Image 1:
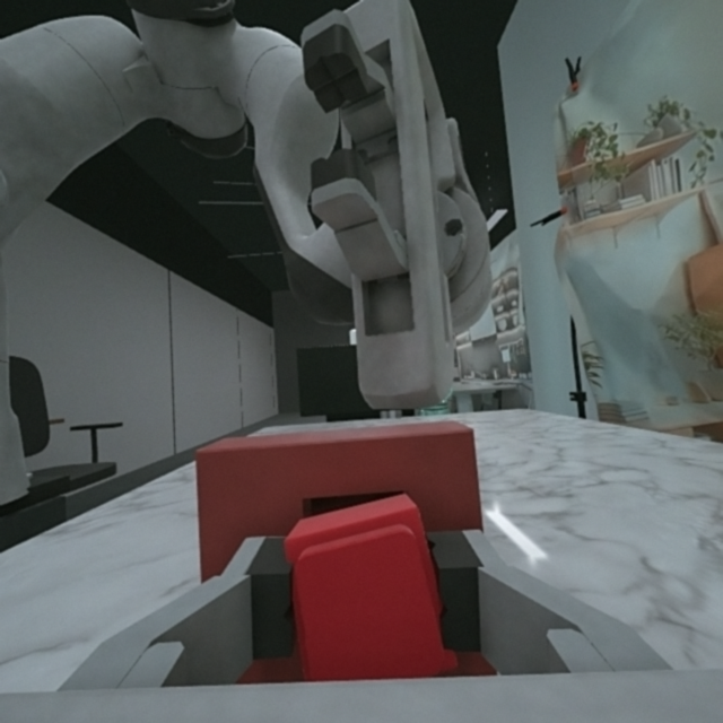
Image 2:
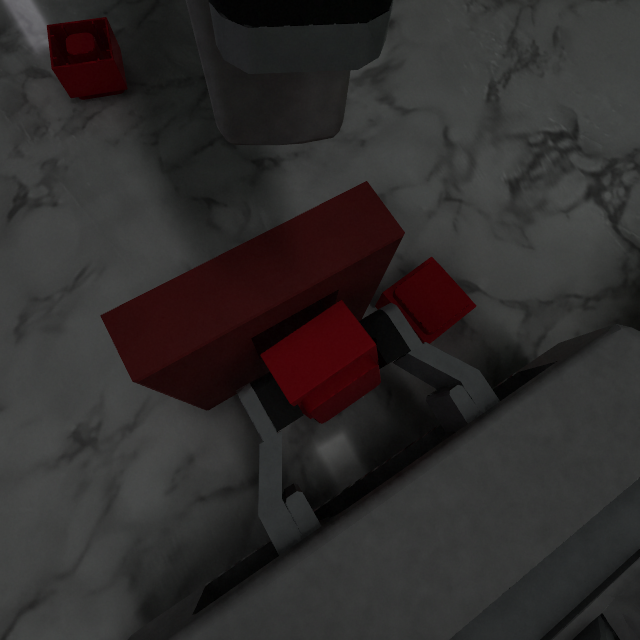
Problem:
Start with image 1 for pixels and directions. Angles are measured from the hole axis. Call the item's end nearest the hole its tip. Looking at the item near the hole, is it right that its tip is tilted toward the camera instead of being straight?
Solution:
No

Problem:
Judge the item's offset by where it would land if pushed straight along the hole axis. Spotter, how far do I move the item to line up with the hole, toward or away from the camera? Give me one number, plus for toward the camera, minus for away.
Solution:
+1 mm

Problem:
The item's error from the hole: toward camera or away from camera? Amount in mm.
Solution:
Away from camera, 1 mm.

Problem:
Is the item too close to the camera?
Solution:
No.

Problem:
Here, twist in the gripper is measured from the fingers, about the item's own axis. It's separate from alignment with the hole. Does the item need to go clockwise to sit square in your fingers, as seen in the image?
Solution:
Yes

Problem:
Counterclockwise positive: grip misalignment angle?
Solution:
+11.1°

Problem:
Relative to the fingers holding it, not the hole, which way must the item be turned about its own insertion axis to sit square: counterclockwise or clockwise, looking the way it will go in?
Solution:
Clockwise

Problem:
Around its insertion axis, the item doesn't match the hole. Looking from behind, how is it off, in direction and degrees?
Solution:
Counter-clockwise by 8.4°

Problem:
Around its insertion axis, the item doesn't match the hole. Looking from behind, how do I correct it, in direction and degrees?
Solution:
Clockwise by 8.4°

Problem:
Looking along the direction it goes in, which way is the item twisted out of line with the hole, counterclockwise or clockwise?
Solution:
It's twisted 8.4° counterclockwise out of line.

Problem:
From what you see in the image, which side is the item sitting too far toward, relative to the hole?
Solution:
The right

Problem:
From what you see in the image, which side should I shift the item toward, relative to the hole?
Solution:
The left
